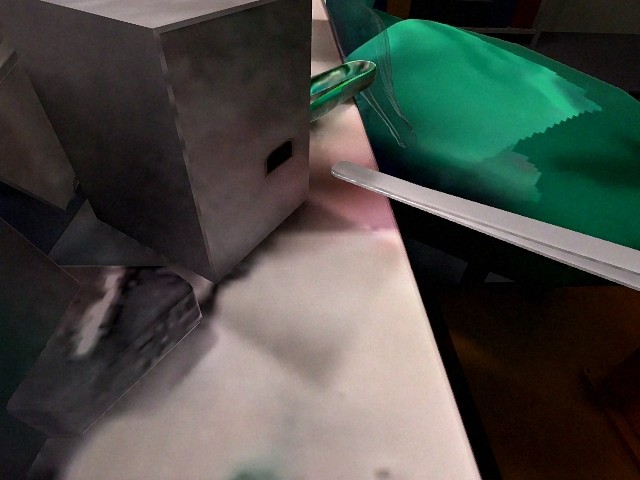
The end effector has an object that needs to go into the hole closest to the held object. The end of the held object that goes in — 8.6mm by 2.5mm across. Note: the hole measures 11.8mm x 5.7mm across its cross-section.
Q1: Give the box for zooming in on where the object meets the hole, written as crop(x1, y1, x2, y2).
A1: crop(240, 50, 440, 250)
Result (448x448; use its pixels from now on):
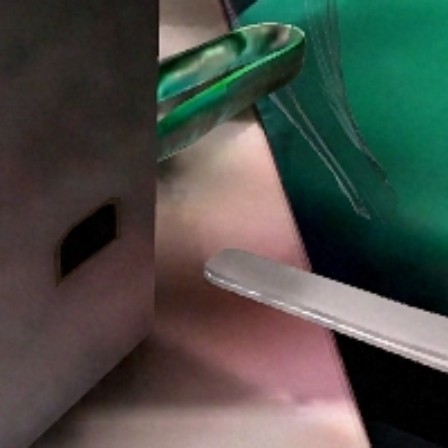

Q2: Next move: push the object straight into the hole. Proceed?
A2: No. Roll the object 6° anticlockwise, as seen from its rear end. Move the object 3 mm toward the bottom of the picture and 11 mm nearer to the camera. Then guide it straight in.

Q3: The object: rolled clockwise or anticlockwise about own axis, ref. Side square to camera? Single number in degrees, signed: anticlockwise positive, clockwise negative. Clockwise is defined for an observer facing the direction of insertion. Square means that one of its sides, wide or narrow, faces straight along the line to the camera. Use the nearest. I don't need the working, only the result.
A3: 29

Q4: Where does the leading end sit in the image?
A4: (215, 261)

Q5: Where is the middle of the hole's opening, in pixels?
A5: (88, 237)

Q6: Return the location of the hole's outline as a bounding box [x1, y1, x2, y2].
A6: [59, 203, 116, 276]

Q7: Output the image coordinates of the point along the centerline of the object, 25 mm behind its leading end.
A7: (398, 321)

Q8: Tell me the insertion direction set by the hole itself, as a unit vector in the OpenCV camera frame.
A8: [-0.86, -0.38, 0.35]

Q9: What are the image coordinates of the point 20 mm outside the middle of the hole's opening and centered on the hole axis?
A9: (229, 288)

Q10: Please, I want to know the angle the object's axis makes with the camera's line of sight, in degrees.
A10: 66°

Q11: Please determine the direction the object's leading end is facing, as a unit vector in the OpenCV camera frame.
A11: [-0.85, -0.36, 0.38]

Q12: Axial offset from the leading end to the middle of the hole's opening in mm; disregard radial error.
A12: 13 mm

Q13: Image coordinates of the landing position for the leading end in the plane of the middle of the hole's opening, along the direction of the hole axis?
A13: (133, 232)

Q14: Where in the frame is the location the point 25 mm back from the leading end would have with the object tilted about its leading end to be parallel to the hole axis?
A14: (397, 325)
